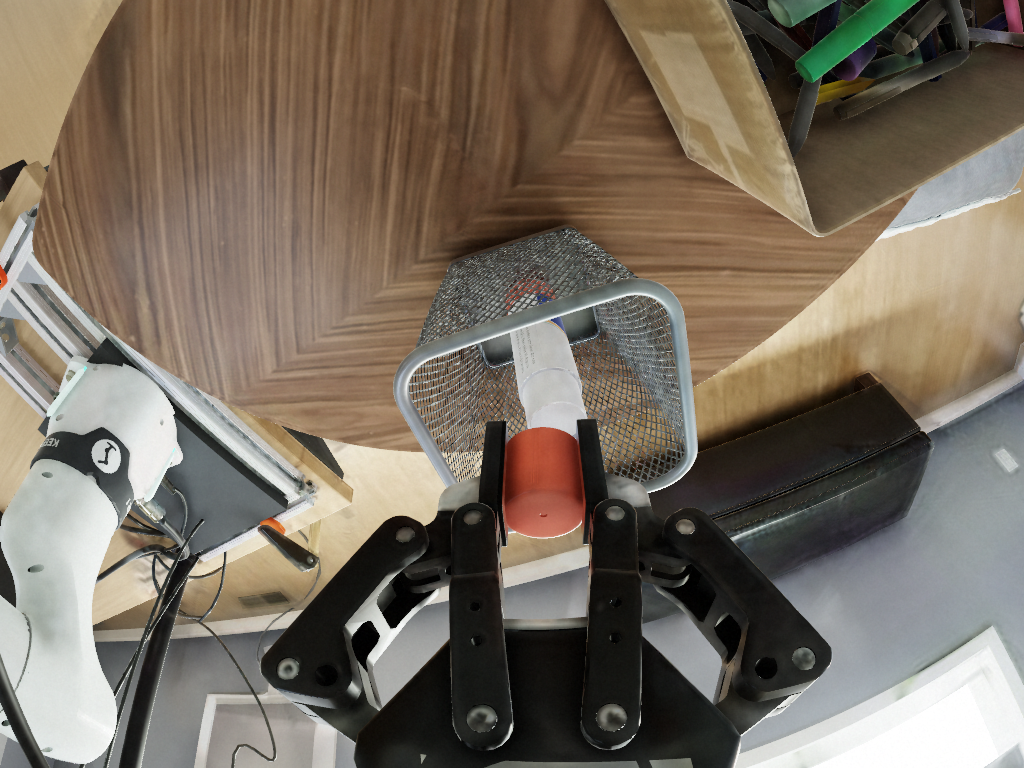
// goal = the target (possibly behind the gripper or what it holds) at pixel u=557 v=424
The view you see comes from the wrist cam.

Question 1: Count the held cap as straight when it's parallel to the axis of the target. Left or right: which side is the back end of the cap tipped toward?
Left
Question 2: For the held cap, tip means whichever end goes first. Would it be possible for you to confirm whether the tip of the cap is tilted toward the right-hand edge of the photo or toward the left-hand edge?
It is tilted toward the right-hand edge.
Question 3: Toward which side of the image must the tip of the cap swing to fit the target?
Left
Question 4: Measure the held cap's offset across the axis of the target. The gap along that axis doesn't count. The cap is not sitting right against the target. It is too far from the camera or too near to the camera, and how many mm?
Too near to the camera, by 7 mm.
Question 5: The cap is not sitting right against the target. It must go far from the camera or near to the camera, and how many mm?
Far from the camera, by 7 mm.
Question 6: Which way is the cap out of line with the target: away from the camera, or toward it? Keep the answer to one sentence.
It is out of line toward the camera.
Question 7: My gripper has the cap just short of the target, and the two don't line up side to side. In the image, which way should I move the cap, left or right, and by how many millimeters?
Right, 7 mm
